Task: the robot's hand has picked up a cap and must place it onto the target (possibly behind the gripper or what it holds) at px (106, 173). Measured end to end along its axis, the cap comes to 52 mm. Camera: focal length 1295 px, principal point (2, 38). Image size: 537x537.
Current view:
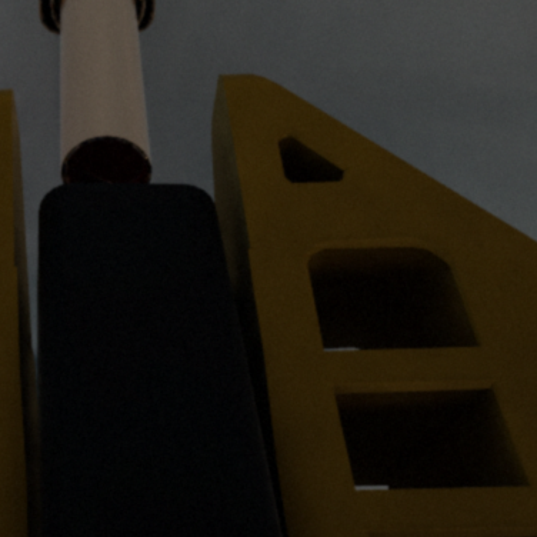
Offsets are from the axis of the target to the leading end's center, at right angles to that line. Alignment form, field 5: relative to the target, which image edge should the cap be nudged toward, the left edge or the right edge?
Left edge
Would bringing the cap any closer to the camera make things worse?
Yes
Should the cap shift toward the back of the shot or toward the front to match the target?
Toward the back
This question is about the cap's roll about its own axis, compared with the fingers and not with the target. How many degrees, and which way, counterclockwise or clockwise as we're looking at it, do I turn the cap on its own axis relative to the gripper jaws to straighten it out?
3.9 degrees counterclockwise
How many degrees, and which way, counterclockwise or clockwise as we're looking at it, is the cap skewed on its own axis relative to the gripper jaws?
3.9 degrees clockwise
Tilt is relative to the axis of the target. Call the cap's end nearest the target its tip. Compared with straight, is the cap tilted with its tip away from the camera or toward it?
It's tilted with its tip away from the camera.
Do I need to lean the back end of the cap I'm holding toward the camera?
No.
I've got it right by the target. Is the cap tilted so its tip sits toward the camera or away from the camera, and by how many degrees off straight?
Tip away from the camera, 2.4°
